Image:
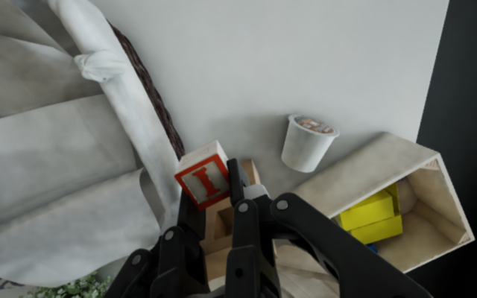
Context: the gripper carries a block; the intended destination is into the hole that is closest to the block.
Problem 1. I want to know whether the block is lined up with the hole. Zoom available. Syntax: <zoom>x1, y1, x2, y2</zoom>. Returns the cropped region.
<zoom>150, 130, 300, 280</zoom>
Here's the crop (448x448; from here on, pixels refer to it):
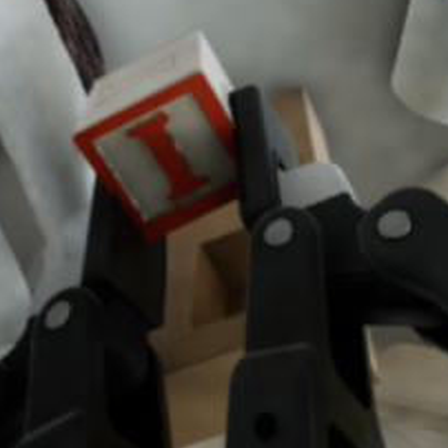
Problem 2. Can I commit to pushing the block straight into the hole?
No. Tilt the block's back end 3° right, pivoting on its leading end. Twist it 6° clockwise, as seen from its back end. Then push it straight in.
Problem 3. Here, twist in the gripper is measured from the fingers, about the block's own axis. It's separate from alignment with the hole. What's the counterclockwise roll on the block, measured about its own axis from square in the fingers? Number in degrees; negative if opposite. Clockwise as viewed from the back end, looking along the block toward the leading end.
7
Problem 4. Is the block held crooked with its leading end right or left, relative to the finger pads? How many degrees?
right, 1°
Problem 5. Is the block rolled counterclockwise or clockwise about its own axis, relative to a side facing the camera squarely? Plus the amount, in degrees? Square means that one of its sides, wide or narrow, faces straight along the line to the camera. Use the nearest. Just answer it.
clockwise, 14°
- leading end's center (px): (204, 178)
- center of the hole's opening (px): (249, 263)
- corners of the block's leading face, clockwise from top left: (152, 173), (253, 123), (267, 184), (145, 245)
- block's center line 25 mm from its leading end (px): (151, 92)
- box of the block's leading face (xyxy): [145, 123, 267, 245]
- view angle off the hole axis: 54°
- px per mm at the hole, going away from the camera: 2.4
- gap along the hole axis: 26.9 mm
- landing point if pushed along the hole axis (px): (250, 262)
